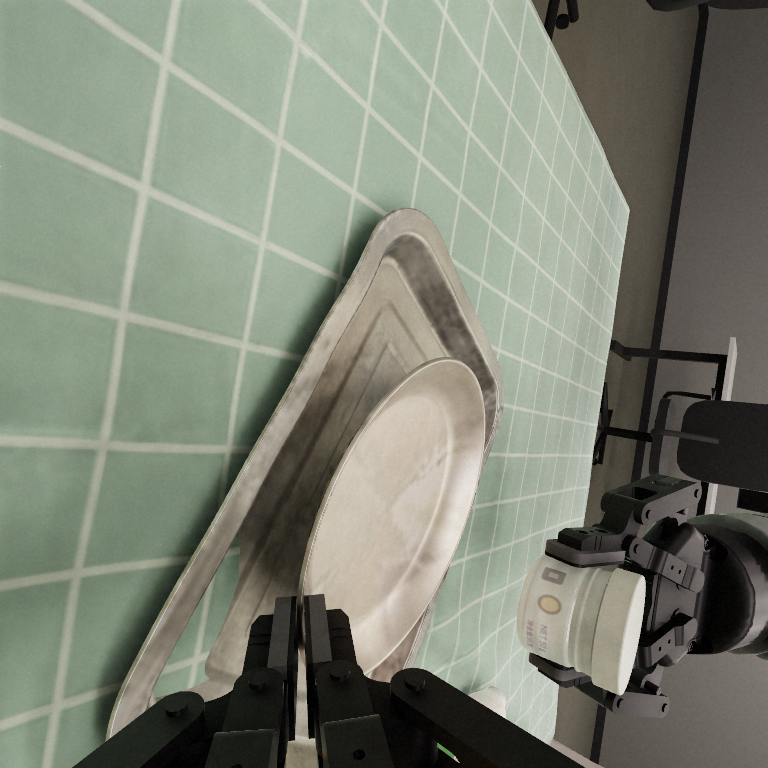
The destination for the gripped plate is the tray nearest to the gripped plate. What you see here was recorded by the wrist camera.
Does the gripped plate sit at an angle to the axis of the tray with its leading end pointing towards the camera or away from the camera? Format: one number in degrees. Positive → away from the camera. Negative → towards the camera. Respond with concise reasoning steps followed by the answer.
If it were straight, the gripped plate would be seen about 59° from end-on
It's seen about 64° from end-on
Its back end leans 64 - 59 = 5° away from the camera, so its leading end points towards the camera
So: -5
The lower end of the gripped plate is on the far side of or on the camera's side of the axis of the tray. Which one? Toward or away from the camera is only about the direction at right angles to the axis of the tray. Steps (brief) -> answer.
Leading end at (388, 507), tray at (383, 511)
Gap along the axis ≈ 16.1 mm
Pushed straight in, it lands at (359, 499)
Its miss has a component of 27.2 px towards the camera
Scale that way ≈ 1.16 px/mm
Offset = 27.2 / 1.16 = 23.4 mm
So: camera's side
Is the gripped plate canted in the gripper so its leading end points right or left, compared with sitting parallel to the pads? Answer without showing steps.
left
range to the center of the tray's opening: 26.8 cm
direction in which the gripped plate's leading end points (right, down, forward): [-0.82, -0.26, 0.51]
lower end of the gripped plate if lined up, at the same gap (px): (412, 520)
